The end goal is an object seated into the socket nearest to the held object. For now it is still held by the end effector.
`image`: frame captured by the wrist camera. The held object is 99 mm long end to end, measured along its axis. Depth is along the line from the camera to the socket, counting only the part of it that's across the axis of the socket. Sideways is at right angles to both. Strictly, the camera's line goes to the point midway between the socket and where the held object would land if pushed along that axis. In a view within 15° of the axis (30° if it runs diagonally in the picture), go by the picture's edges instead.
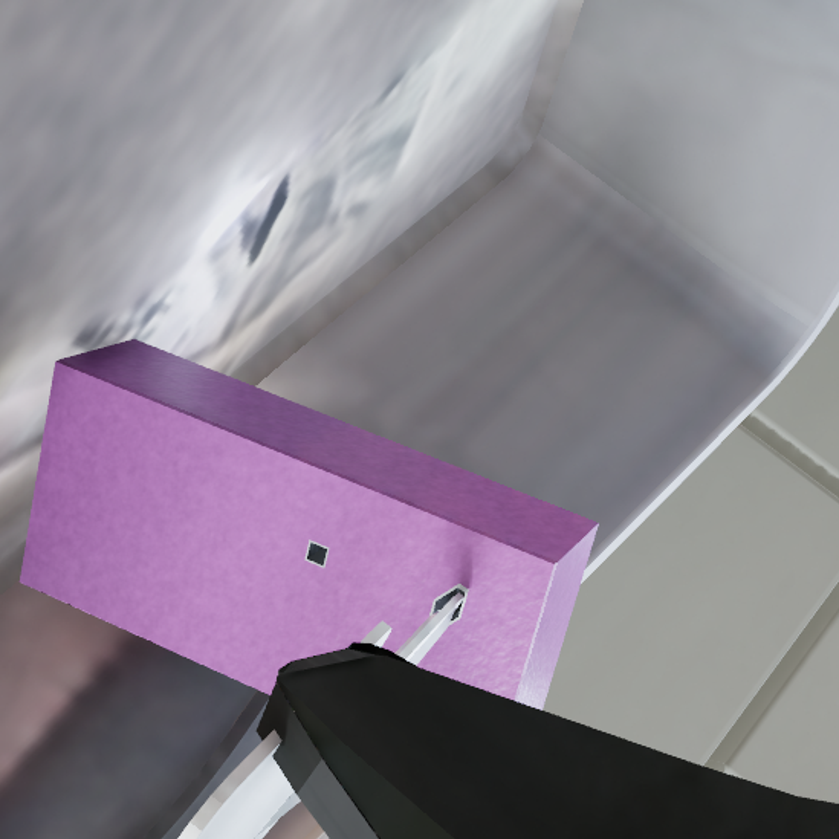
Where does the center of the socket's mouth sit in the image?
(447, 609)
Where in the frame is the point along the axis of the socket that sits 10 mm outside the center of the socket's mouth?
(416, 635)
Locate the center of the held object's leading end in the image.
(458, 599)
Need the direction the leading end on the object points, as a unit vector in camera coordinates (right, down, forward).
[0.23, -0.24, 0.94]
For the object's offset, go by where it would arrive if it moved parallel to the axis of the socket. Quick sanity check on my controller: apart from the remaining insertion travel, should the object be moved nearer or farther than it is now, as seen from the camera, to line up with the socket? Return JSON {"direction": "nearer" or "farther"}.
{"direction": "farther"}
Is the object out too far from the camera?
No
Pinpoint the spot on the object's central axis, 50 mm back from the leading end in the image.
(302, 776)
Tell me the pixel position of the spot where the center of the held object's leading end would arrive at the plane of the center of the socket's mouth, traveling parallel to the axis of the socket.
(459, 598)
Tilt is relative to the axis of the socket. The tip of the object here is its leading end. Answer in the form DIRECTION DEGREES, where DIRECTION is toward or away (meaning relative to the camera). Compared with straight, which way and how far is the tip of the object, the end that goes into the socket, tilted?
away 3
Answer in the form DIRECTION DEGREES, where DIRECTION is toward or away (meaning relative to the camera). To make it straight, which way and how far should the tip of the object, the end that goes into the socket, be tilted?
toward 3
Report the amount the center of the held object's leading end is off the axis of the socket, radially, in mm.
3 mm
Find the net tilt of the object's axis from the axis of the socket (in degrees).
5 degrees
